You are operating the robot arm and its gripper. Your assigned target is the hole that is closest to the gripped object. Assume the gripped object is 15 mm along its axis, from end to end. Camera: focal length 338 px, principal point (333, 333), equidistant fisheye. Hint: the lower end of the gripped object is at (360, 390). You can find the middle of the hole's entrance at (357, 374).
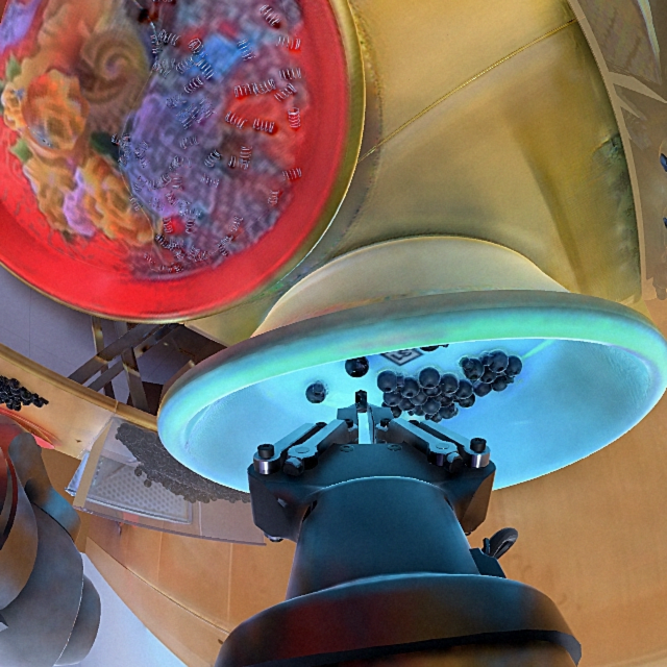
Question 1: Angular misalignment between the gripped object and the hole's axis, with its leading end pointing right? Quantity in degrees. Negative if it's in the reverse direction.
0.3
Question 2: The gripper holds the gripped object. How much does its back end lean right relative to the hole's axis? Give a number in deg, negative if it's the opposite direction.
-0.3
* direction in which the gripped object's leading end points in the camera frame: [0.01, -0.81, 0.59]
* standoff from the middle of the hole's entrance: 14.6 mm
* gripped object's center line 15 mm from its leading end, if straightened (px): (361, 410)
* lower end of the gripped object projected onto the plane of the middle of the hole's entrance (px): (360, 372)
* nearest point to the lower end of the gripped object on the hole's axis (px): (358, 392)
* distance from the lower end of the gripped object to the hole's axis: 3.2 mm
